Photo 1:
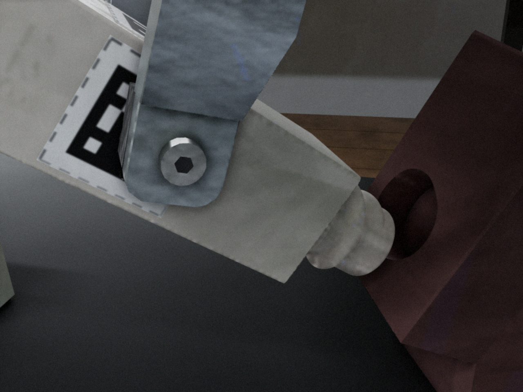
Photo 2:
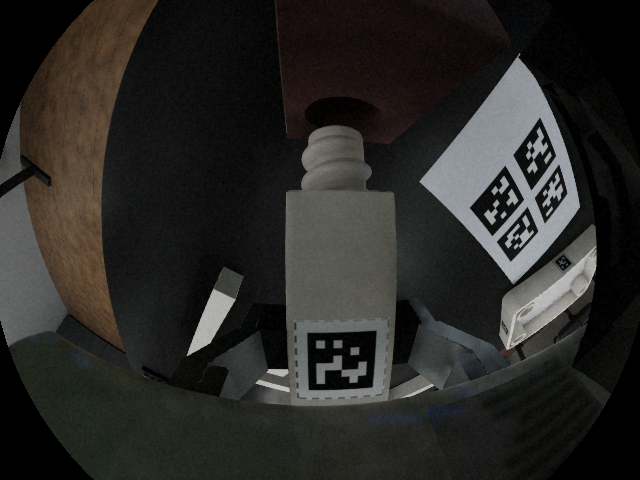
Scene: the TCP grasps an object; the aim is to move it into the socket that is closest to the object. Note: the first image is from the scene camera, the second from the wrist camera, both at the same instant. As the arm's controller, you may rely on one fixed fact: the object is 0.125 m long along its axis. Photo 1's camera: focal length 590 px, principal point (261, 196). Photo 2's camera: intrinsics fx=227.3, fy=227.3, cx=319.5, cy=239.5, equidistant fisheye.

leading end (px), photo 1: (367, 241)
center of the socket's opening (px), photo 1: (403, 213)
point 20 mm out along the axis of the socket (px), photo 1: (346, 189)
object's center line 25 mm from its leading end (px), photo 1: (300, 204)
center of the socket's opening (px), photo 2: (343, 115)
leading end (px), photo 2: (335, 138)
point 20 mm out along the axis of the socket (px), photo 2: (345, 171)
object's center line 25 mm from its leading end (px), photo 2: (337, 201)
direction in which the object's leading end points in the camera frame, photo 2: [-0.01, -1.00, 0.07]
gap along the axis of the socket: 4 mm
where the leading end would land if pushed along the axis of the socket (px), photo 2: (335, 129)
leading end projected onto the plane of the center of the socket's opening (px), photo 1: (378, 245)
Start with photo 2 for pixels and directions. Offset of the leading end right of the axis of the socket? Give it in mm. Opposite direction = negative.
-3
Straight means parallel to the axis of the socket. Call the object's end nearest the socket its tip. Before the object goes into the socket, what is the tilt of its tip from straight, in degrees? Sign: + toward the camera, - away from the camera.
-7.2°
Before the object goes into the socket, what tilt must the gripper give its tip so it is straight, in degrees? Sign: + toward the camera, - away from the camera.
+7.2°
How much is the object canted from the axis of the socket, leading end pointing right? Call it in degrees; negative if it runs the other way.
-0.7
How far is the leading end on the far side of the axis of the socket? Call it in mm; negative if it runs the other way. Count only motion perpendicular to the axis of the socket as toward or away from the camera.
12
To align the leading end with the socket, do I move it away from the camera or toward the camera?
toward
